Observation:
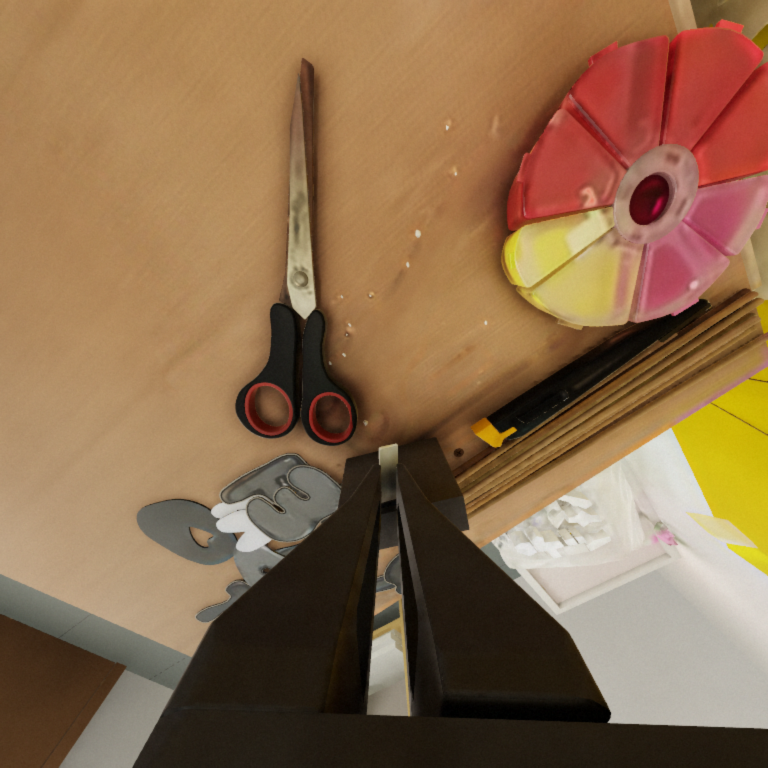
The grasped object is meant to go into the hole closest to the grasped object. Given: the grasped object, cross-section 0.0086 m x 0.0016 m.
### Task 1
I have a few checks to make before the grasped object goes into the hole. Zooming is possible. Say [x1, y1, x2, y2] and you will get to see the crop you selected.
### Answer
[330, 430, 430, 530]
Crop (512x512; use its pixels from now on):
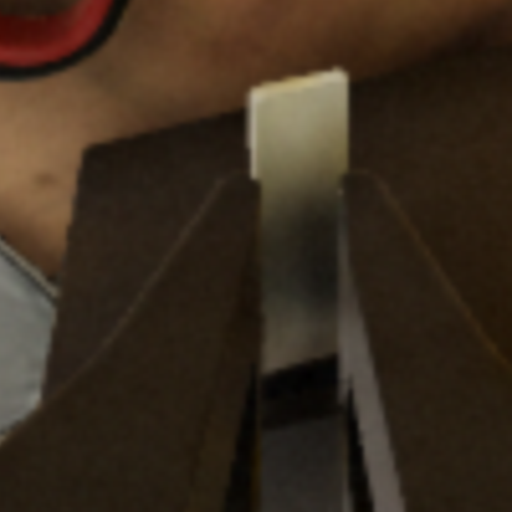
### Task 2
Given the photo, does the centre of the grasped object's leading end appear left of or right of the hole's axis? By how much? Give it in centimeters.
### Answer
Right, 0.08 cm
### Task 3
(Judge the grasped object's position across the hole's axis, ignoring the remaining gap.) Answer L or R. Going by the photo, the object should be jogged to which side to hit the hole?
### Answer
L
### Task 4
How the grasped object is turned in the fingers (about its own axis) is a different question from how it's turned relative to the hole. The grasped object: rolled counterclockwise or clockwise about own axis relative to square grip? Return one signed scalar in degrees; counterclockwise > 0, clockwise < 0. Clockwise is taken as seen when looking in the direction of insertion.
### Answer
17
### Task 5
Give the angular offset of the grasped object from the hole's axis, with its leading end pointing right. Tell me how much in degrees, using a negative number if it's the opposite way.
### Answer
-13
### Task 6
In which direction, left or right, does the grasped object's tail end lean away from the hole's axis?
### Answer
Right
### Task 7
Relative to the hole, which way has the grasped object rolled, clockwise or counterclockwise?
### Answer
Counterclockwise
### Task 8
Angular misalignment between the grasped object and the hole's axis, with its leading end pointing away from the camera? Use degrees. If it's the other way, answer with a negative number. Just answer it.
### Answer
4
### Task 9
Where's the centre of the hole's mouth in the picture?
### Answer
(300, 381)
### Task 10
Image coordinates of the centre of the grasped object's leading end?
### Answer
(301, 357)
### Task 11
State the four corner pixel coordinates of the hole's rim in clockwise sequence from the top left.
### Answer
(250, 382), (348, 359), (351, 380), (251, 403)
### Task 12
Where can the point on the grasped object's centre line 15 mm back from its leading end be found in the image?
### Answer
(299, 225)
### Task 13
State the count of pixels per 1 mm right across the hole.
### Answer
11.0
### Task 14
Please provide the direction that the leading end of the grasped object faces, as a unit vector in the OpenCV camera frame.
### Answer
[0.02, 0.93, 0.35]
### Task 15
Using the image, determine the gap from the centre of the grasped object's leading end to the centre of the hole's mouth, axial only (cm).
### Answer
0.26 cm
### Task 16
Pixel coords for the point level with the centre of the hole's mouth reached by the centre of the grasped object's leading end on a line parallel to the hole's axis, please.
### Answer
(308, 378)
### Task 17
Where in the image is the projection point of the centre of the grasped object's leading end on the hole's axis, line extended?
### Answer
(293, 360)
